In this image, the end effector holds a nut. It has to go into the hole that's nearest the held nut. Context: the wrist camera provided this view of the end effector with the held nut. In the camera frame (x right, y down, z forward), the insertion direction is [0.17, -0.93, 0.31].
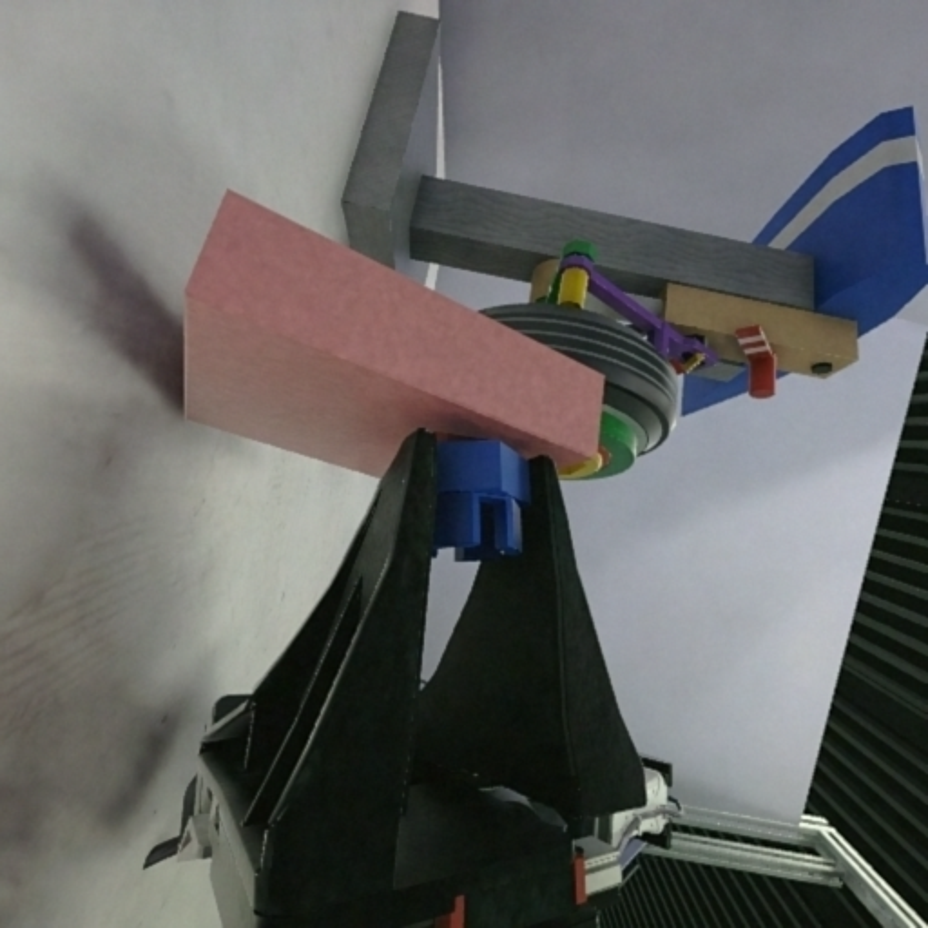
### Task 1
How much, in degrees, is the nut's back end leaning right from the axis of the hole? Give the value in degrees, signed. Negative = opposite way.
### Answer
10.5
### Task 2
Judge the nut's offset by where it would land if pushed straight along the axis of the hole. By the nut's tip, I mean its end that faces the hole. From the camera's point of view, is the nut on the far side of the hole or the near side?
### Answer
The near side
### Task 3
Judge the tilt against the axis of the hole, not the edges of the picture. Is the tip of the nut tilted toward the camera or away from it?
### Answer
away
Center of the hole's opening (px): (468, 456)
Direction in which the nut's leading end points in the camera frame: [-0.01, -0.94, 0.33]
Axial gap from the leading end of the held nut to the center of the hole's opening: 6 mm
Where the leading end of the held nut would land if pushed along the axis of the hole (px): (468, 439)
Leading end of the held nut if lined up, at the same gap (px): (464, 476)
